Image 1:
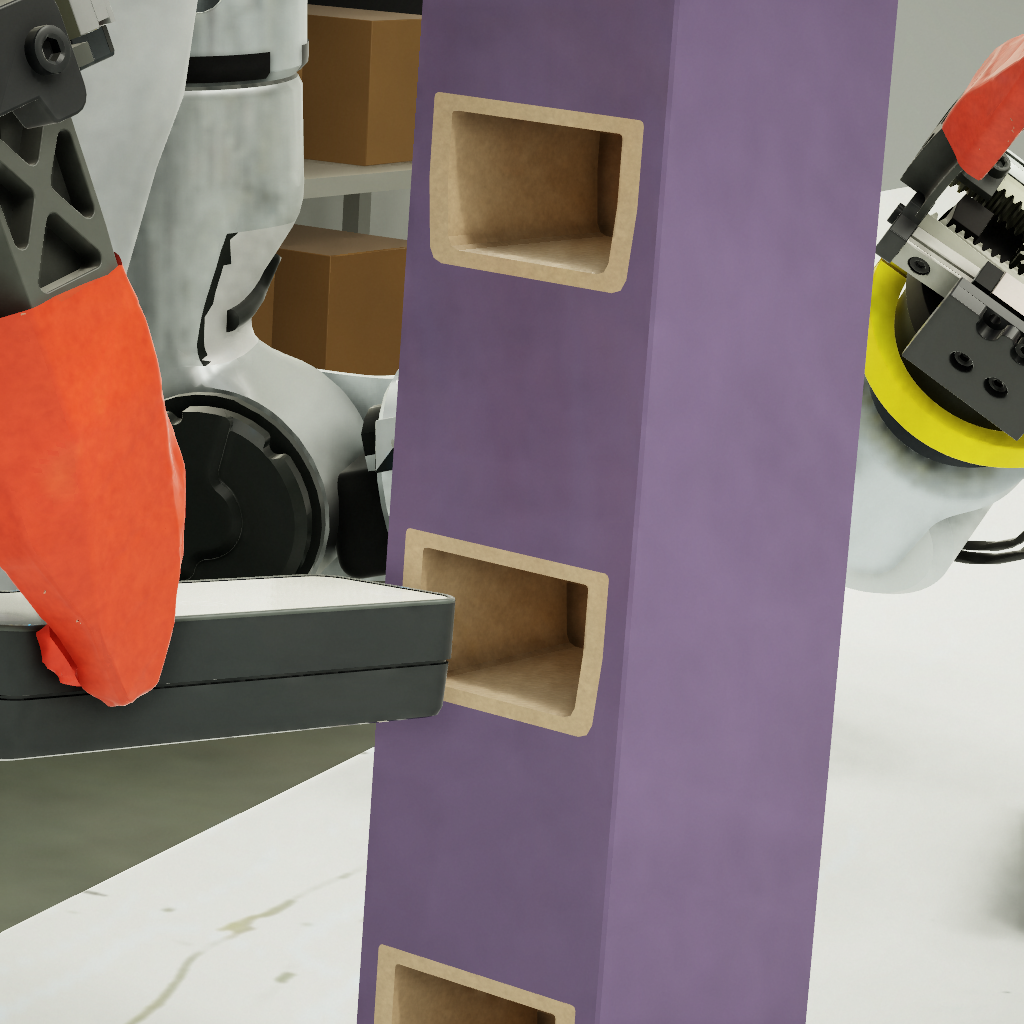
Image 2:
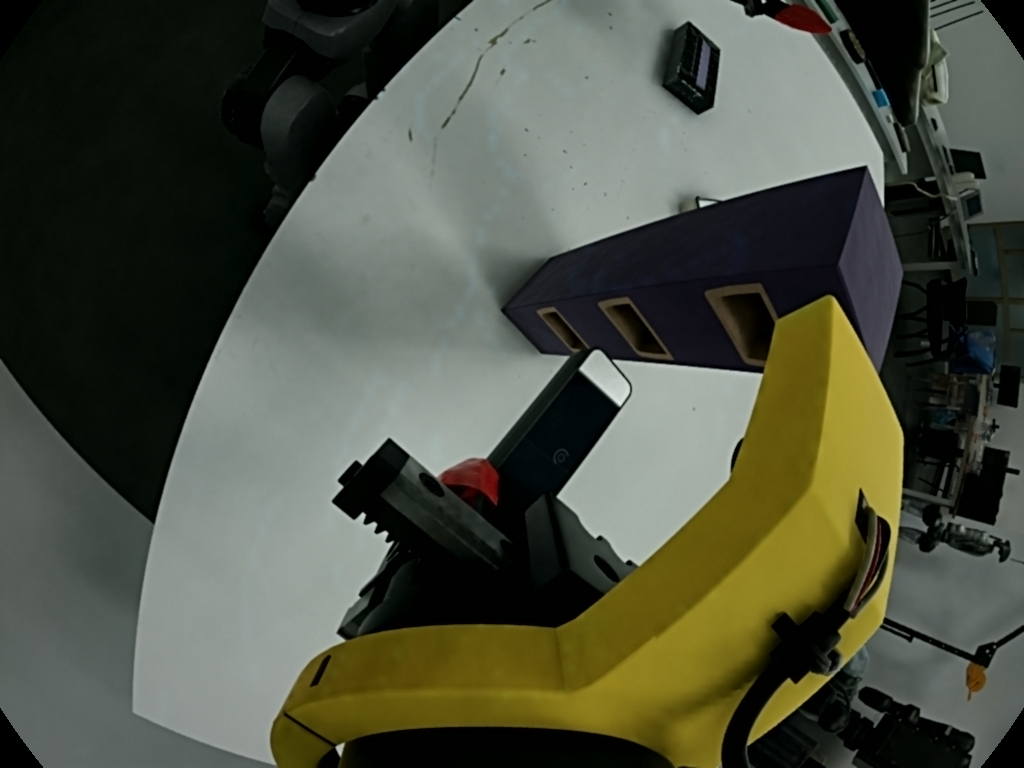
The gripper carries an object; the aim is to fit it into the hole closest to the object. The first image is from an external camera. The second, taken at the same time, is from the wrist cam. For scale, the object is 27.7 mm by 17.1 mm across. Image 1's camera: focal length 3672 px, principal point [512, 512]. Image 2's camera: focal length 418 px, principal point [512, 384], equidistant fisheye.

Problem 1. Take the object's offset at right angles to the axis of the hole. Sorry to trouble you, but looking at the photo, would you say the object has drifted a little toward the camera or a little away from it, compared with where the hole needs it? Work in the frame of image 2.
toward
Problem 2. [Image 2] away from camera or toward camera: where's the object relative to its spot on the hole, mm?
toward camera, 2.1 mm
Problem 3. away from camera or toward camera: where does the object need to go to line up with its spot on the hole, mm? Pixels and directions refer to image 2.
away from camera, 2.1 mm
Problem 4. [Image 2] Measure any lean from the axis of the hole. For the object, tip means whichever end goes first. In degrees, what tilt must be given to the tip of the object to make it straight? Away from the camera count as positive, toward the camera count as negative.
-5°
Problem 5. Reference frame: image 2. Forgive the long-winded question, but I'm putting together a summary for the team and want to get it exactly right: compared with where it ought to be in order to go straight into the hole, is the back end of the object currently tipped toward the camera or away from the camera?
Toward
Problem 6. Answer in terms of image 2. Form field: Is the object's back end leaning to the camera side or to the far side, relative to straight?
The back end leans 5° to the camera side.
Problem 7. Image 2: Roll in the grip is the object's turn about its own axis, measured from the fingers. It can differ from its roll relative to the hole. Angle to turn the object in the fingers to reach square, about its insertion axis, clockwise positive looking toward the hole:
-10°
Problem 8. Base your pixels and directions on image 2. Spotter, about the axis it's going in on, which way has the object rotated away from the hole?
Counterclockwise
